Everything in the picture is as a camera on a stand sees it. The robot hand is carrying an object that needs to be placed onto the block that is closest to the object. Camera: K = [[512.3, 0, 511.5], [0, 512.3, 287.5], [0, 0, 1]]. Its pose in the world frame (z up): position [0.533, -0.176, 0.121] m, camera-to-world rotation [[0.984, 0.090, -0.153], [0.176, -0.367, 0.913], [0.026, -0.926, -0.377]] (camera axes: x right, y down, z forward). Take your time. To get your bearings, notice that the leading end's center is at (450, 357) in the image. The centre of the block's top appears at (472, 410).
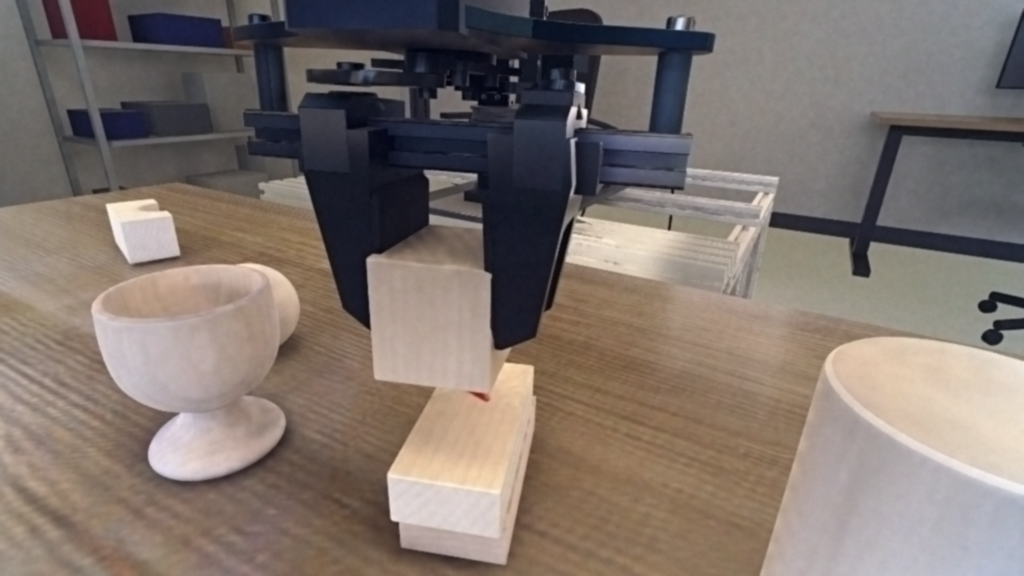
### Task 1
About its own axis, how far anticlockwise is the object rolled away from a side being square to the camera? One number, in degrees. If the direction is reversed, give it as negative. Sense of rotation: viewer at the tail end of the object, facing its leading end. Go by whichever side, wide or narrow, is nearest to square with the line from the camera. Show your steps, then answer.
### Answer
Across its leading end, its midline runs from (399, 350) to (504, 365)
Square to the camera, that would run from (394, 359) to (505, 355)
So it's rolled about 20° clockwise
Answer: -20

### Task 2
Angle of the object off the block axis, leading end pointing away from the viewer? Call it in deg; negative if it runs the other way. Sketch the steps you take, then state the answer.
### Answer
If it were straight, the object would be seen about 60° from end-on
It's seen about 60° from end-on
Its tail end leans 60 - 60 = 0°
Answer: 0

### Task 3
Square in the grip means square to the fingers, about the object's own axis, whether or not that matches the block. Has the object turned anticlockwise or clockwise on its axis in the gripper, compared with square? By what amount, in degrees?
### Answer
Anticlockwise, 3°

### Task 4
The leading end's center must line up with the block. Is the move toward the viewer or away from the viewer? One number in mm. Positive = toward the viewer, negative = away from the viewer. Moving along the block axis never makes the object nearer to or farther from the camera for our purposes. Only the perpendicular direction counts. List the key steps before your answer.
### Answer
Leading end at (450, 357), block at (472, 410)
Gap along the axis ≈ 23.2 mm
Pushed straight on, it lands at (452, 430)
Its miss has a component of 19.3 px toward the viewer
Scale that way ≈ 2.15 px/mm
Offset = 19.3 / 2.15 = 9.0 mm
Answer: -9.0

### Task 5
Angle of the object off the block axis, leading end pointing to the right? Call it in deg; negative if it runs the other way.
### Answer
0

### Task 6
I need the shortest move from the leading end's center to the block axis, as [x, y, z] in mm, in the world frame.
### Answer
[3.2, 10.2, 0.0]

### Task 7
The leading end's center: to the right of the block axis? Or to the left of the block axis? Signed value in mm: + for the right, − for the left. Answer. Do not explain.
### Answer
-5.8

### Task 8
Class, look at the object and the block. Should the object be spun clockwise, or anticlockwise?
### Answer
anticlockwise

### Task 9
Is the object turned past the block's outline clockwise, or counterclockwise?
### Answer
clockwise

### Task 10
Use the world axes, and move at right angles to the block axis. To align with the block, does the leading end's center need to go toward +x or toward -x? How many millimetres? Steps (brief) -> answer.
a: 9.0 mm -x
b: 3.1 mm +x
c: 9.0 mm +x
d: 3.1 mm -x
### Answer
Move to the right ≈ 5.8 mm, along [0.96, 0.27, 0.00]
Move away from the viewer ≈ 9.0 mm, along [-0.27, 0.96, 0.00]
x: 5.8 × 0.96 + 9.0 × -0.27 = 3.1 mm
Answer: b

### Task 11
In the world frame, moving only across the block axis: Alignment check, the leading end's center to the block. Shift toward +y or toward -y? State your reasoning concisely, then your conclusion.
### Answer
Move to the right ≈ 5.8 mm, along [0.96, 0.27, 0.00]
Move away from the viewer ≈ 9.0 mm, along [-0.27, 0.96, 0.00]
y: 5.8 × 0.27 + 9.0 × 0.96 = 10.2 mm
Answer: +y

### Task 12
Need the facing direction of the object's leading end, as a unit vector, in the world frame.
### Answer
[0.00, 0.00, -1.00]

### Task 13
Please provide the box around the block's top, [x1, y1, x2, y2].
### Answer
[384, 355, 535, 492]

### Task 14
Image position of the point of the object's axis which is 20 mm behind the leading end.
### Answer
(449, 286)

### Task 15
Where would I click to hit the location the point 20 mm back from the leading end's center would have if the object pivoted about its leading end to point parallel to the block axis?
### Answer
(449, 286)

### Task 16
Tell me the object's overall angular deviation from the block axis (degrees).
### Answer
0°
